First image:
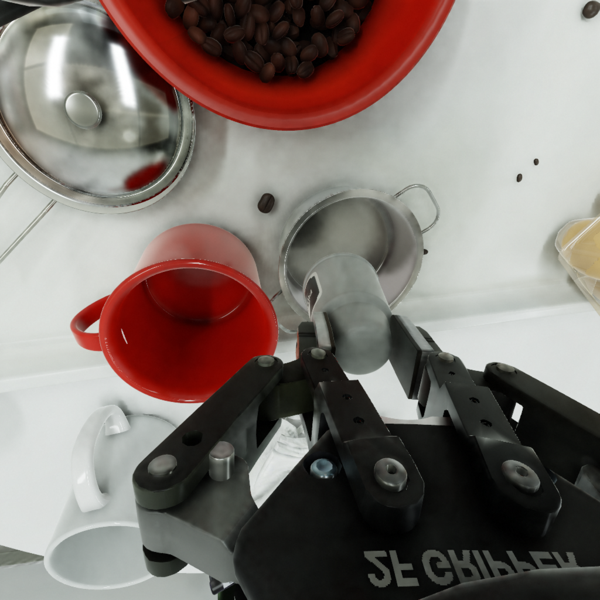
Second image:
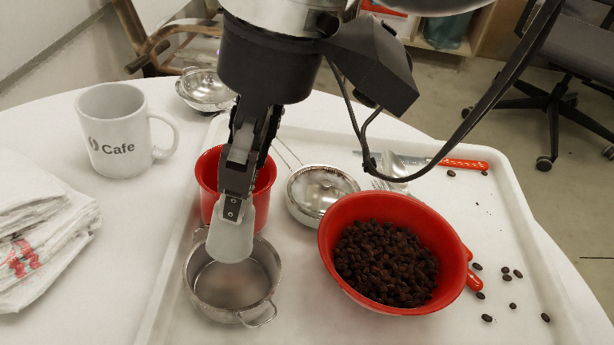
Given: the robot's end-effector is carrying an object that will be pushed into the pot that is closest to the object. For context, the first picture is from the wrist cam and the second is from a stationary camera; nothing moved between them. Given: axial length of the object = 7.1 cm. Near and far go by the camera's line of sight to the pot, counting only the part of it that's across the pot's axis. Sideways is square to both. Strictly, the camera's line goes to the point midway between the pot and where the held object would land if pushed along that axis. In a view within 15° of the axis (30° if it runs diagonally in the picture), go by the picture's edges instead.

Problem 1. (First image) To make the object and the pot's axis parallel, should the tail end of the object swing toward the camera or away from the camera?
Away
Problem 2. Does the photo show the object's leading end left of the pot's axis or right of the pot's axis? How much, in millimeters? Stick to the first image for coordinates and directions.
Left, 14.6 mm
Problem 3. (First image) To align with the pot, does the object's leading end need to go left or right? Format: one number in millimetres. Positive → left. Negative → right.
-14.6
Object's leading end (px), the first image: (340, 288)
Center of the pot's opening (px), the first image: (352, 266)
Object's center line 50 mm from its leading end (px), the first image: (354, 328)
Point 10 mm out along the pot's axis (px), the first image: (358, 272)
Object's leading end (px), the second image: (229, 246)
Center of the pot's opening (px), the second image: (233, 267)
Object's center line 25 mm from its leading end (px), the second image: (232, 228)
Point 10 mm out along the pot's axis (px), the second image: (233, 262)
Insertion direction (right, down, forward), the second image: [-0.13, 0.72, 0.68]
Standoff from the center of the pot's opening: 17.0 mm
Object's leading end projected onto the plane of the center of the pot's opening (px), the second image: (229, 256)
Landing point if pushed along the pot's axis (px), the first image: (333, 277)
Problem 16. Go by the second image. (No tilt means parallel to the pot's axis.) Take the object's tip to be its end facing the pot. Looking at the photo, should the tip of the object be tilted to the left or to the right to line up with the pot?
To the right.
